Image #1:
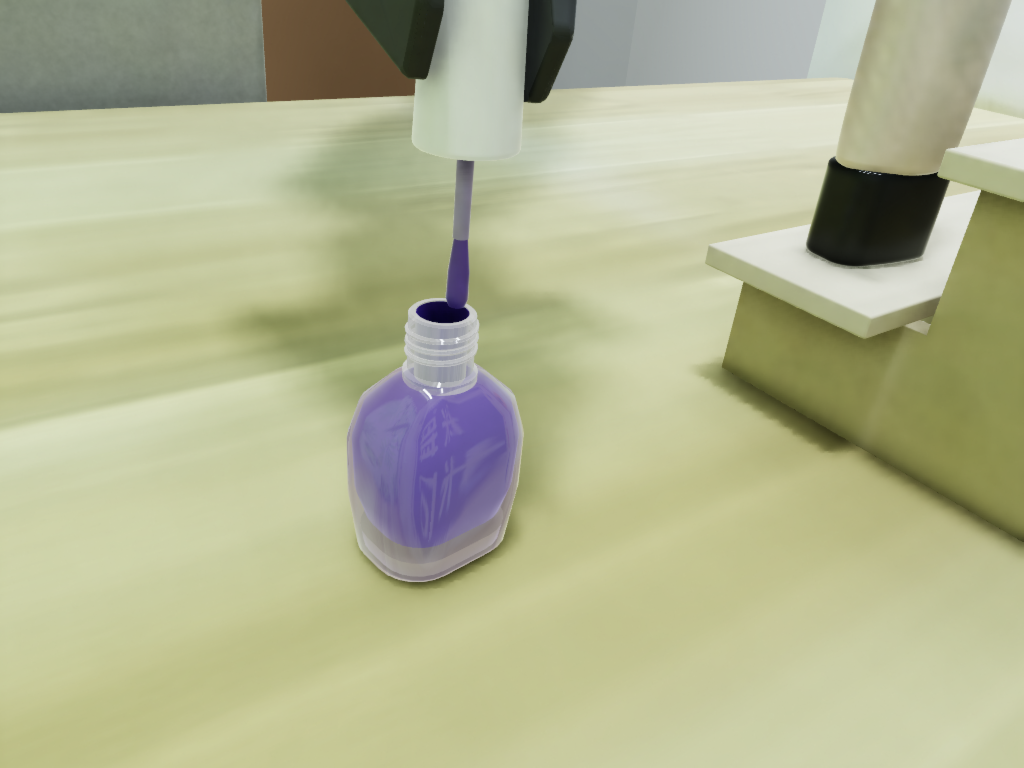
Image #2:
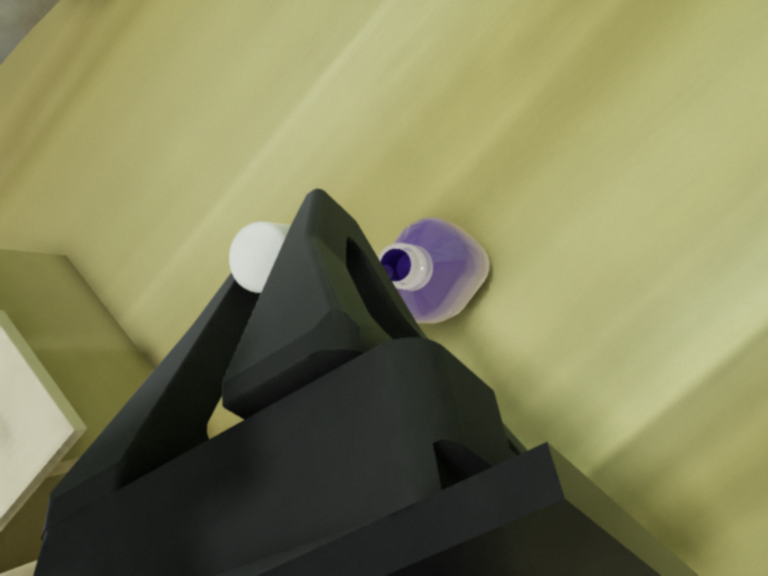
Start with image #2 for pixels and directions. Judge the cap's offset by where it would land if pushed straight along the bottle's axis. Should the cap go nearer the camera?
Yes
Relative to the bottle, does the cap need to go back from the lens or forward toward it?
Forward toward the lens, 1.5 mm.
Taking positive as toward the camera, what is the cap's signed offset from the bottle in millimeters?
-1.5 mm
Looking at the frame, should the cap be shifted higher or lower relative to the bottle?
Higher
